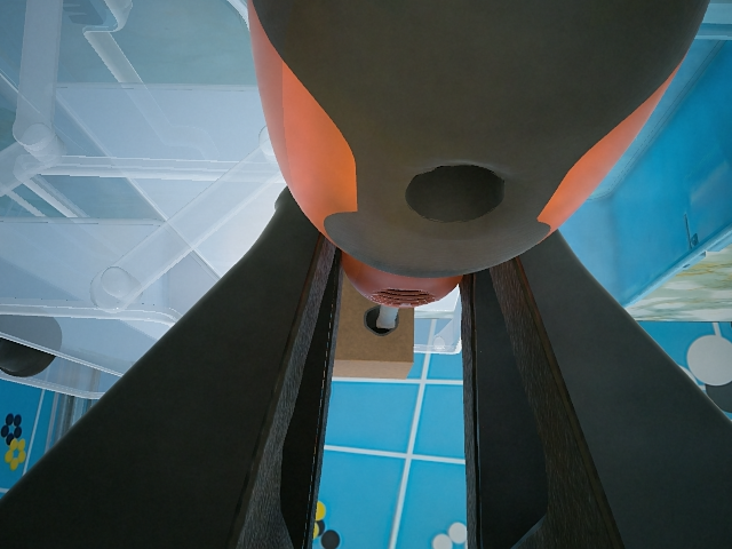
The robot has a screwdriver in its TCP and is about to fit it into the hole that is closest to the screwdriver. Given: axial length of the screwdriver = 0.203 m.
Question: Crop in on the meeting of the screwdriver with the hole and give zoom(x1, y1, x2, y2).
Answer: zoom(340, 270, 460, 390)
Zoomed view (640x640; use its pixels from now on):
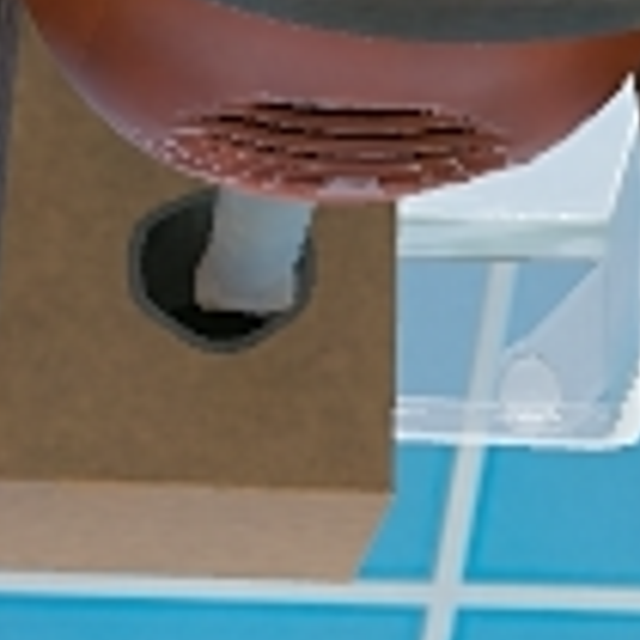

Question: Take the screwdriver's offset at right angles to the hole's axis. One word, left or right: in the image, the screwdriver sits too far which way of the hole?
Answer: right

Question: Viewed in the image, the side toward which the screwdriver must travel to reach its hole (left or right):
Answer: Left

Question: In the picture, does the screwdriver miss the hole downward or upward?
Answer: It misses downward in the picture.

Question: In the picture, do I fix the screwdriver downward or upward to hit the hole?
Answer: Fix it upward in the picture.

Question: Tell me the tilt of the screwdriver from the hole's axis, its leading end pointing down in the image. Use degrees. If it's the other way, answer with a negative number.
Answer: -4

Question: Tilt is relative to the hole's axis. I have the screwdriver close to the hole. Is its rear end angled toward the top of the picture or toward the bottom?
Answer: Bottom

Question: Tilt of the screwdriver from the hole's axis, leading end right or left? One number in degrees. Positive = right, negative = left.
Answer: 0

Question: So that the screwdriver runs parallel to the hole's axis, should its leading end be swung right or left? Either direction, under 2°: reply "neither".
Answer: neither
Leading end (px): (240, 305)
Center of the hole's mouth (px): (221, 264)
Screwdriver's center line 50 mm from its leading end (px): (268, 172)
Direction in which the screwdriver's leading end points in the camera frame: [0.00, 0.21, 0.98]

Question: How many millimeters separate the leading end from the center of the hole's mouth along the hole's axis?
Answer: Can't tell exactly from nearly end-on: roughly 0 to 16 mm. A look from the side would help.
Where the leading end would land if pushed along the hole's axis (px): (240, 308)
